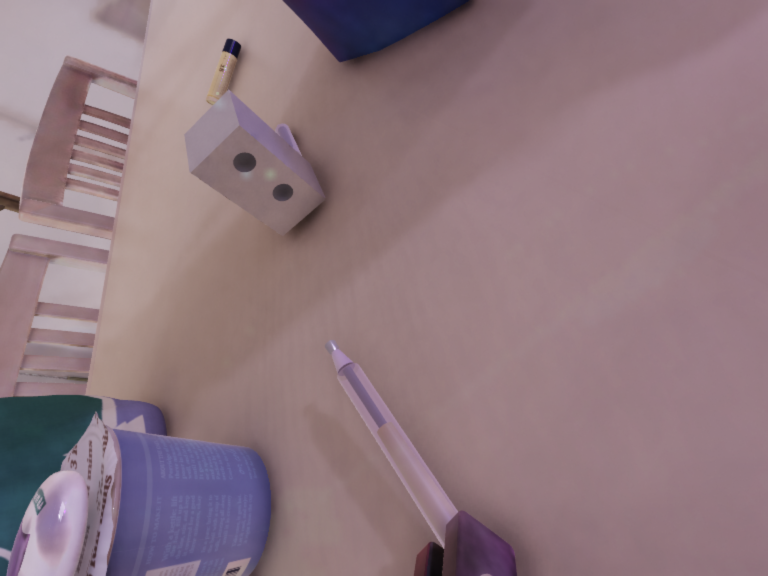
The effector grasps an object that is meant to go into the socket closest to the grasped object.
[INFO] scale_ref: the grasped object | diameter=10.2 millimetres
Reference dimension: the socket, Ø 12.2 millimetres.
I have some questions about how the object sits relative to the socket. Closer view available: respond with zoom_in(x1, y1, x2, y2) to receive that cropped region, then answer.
zoom_in(150, 130, 480, 460)
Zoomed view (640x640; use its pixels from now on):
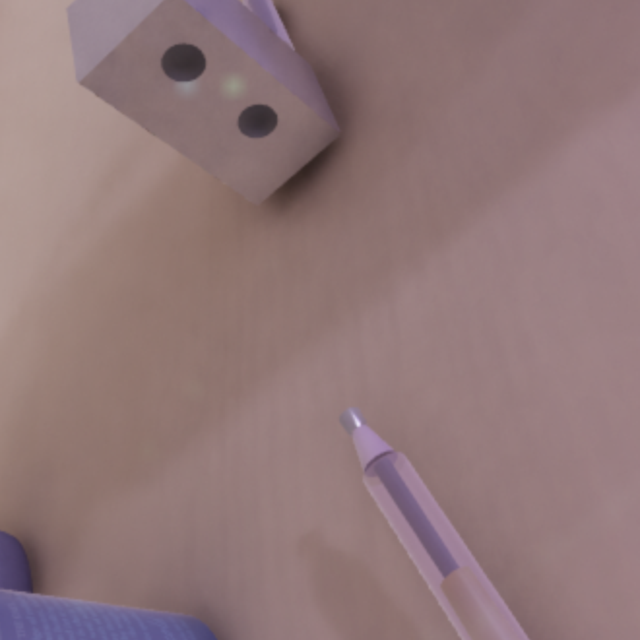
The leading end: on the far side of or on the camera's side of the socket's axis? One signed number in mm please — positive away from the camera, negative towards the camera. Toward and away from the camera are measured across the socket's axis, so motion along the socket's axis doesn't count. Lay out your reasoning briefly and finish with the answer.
Leading end at (349, 415), socket at (257, 121)
Gap along the axis ≈ 117.6 mm
Pushed straight in, it lands at (245, 113)
Its miss has a component of 11.6 px towards the camera
Scale that way ≈ 2.77 px/mm
Offset = 11.6 / 2.77 = 4.2 mm
So: -4.2
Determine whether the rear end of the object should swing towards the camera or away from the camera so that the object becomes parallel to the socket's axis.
Towards
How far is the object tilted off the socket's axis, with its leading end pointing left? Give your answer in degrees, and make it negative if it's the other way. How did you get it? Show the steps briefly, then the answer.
Leading end at (349, 415)
50 mm back along its center line: (471, 603)
If it were straight, that would be at (421, 625)
The difference has a component of 54.8 px right
At about 5.42 px/mm, that's 54.8 / 5.42 = 10.1 mm
Its rear end leans asin(10.1 / 50) = 12° that way, so its leading end points left
So: 12
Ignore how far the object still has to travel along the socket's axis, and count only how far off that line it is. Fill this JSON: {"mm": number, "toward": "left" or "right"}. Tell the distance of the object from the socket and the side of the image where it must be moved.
{"mm": 2.7, "toward": "right"}
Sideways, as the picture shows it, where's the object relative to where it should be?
Too far left
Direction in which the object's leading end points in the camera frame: [-0.53, -0.64, 0.56]
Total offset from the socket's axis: 5.0 mm
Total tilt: 12°
